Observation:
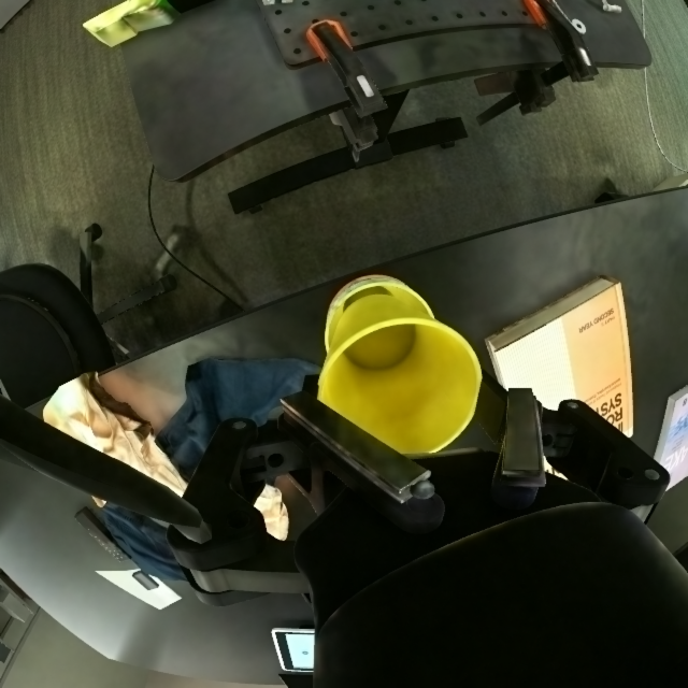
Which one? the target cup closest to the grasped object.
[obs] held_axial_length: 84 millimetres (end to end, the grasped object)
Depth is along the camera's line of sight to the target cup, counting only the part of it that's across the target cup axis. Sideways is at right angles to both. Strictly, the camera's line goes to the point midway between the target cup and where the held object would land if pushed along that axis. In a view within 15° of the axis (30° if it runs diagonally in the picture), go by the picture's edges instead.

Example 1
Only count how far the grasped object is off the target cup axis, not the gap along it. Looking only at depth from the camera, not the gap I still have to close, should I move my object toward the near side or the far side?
Toward the far side.

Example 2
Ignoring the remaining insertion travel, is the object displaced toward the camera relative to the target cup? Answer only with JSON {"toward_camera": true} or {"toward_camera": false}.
{"toward_camera": true}

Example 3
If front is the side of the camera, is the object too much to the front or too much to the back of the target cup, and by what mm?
Too much to the front, 6 mm.

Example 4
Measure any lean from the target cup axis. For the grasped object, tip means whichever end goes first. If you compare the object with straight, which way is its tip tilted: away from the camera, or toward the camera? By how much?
Toward the camera, 5 degrees

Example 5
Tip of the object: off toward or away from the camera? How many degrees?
Toward, 5°

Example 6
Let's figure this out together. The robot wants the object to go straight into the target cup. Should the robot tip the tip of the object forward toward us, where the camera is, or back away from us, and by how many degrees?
Back away from us, 5 degrees.

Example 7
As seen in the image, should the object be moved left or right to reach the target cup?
Right
